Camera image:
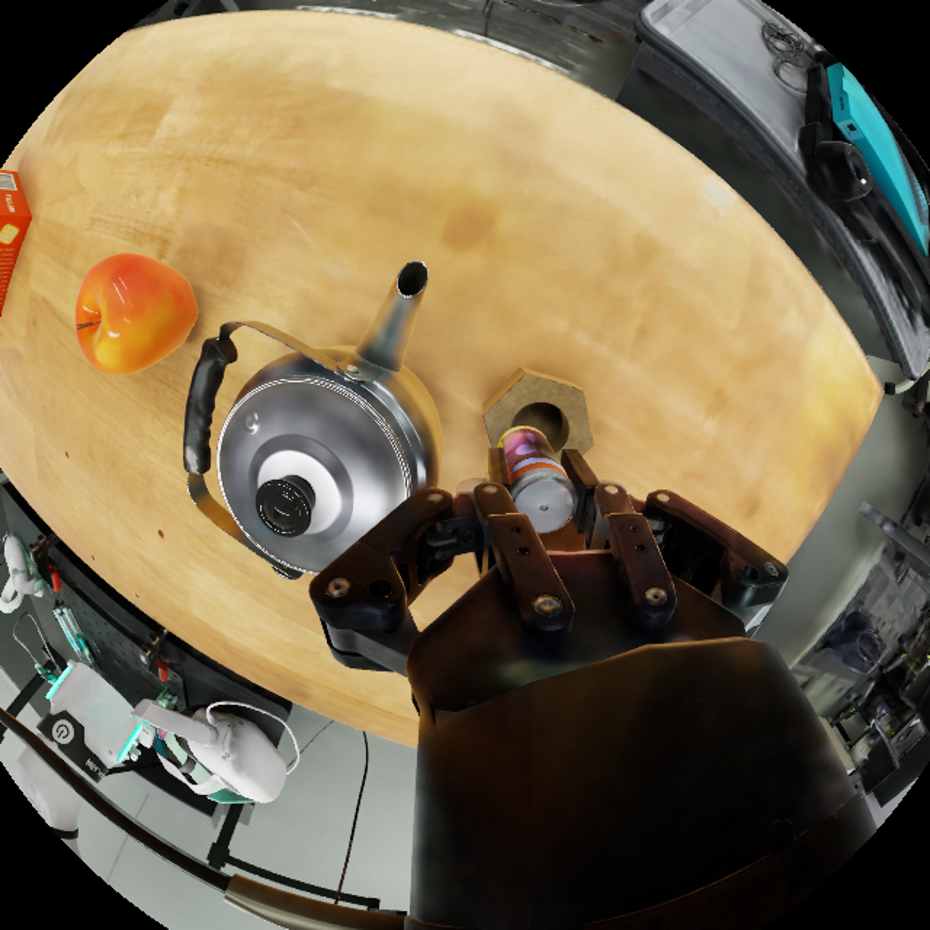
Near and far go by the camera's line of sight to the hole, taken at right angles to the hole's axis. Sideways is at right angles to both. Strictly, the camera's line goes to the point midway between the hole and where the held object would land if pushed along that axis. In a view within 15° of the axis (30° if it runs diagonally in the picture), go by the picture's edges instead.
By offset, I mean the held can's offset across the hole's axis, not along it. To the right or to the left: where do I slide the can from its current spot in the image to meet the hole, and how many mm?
To the right, 12.5 mm
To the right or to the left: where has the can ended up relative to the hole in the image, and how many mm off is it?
To the left, 12.5 mm
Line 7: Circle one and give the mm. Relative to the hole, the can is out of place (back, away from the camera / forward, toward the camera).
Back, away from the camera, 4.5 mm
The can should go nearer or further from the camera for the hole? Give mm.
Nearer, 4.5 mm.
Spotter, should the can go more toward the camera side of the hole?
Yes
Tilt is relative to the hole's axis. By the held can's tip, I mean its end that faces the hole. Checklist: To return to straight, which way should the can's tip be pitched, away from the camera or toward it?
The tip should be pitched 5° away from the camera.
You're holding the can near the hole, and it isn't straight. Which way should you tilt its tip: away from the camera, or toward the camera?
away
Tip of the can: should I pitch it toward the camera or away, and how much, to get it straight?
Away, 5°
